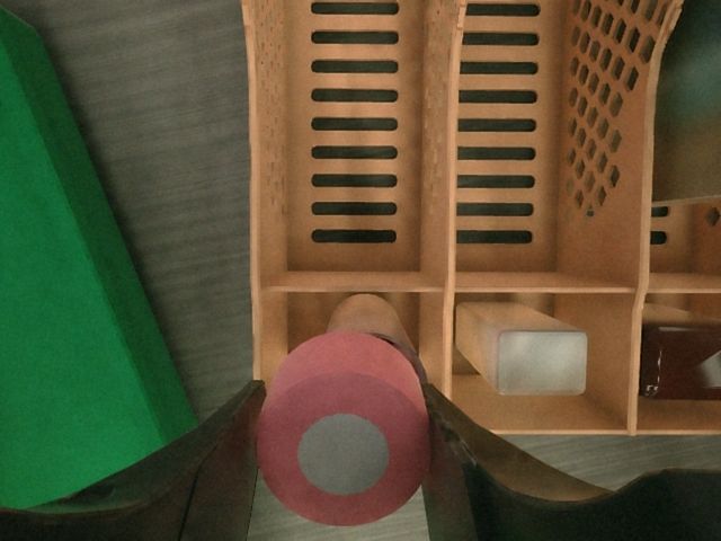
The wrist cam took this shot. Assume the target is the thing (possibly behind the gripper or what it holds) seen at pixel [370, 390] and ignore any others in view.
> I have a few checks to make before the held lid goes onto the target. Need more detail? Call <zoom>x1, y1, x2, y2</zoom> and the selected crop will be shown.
<zoom>200, 270, 470, 540</zoom>
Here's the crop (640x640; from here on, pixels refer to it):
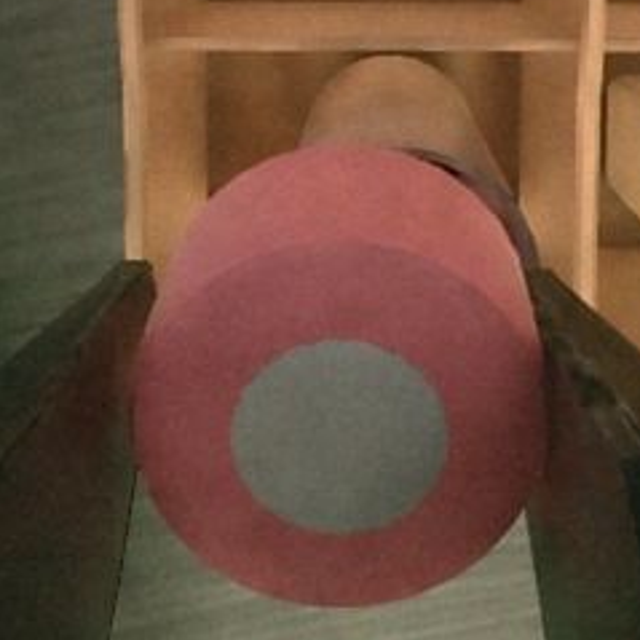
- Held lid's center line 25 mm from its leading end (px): x=339, y=438
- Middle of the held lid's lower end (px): x=345, y=316
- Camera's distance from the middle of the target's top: 17.5 cm
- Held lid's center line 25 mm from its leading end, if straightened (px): x=340, y=403

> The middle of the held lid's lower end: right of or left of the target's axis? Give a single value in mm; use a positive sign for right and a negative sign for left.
-7.8

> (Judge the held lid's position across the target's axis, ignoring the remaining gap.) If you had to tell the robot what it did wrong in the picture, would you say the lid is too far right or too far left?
I'd say it's too far left.
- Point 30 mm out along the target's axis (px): x=410, y=363
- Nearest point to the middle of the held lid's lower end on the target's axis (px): x=410, y=364
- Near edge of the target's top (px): x=400, y=145

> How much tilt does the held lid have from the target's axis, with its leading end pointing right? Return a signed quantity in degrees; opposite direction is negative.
0.4

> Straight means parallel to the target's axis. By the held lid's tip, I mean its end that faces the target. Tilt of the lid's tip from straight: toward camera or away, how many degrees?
Toward, 8.6°

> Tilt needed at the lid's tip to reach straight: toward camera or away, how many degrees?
Away, 8.6°

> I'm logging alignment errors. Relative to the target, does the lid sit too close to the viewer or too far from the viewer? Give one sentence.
It sits too close to the viewer.

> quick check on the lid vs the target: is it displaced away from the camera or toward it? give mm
toward the camera, 6.1 mm
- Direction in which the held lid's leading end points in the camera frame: [-0.01, -0.22, 0.98]
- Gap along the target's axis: 30.3 mm
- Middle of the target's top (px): x=403, y=284
